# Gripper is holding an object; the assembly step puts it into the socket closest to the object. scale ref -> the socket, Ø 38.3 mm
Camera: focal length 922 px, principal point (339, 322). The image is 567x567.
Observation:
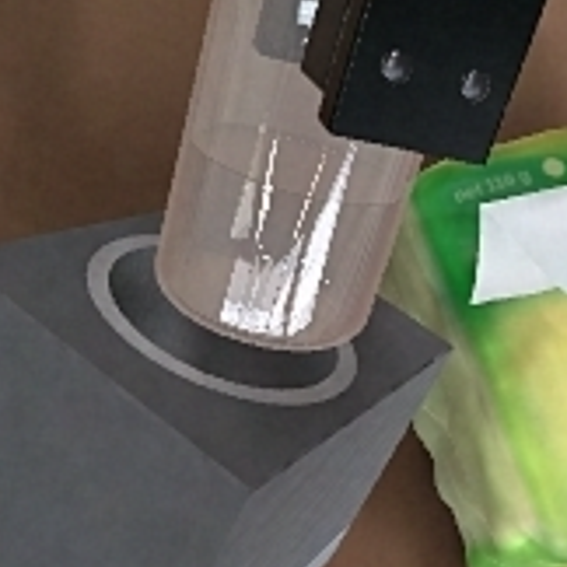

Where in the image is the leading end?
(258, 304)
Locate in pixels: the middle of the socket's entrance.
(227, 312)
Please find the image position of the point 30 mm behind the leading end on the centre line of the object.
(309, 119)
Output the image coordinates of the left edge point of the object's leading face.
(159, 274)
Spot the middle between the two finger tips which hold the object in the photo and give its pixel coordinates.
(365, 75)
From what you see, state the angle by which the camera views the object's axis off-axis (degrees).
66°
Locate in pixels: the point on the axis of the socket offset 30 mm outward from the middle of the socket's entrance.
(302, 143)
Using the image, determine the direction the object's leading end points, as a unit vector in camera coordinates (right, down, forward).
[-0.28, 0.87, 0.41]
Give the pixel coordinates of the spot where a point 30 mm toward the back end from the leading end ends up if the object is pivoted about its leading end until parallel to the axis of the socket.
(337, 133)
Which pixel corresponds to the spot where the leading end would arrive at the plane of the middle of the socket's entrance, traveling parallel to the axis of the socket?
(250, 323)
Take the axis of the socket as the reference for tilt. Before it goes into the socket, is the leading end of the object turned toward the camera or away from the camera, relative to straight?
toward
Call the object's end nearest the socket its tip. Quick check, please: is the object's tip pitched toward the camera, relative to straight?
Yes
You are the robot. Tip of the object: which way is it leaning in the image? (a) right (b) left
a
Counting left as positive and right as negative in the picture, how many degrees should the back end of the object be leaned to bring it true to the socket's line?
-8°
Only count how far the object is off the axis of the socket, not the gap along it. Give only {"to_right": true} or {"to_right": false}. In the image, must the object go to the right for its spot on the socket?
{"to_right": false}
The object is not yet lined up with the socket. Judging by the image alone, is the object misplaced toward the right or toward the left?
Toward the right
